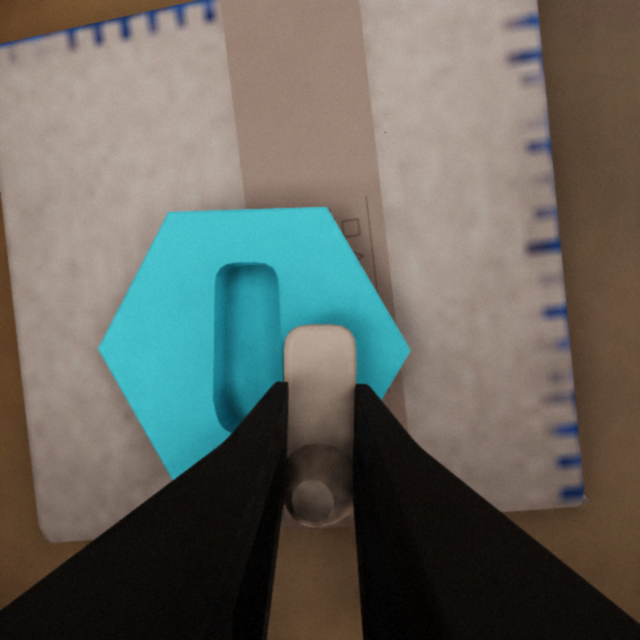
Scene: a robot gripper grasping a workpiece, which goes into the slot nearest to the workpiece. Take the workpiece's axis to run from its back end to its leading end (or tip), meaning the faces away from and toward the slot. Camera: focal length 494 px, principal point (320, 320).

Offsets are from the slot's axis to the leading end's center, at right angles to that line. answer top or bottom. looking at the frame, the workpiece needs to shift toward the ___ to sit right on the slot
top

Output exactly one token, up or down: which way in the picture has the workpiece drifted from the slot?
down

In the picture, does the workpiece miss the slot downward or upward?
It misses downward in the picture.

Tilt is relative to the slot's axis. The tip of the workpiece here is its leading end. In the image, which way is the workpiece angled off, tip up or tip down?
Tip down

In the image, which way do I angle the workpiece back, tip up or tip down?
Tip up

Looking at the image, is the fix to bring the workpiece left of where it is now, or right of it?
The fix is to bring it left.

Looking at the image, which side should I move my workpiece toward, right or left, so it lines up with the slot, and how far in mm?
Left, 21.7 mm

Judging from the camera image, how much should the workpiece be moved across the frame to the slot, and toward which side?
21.7 mm toward the left
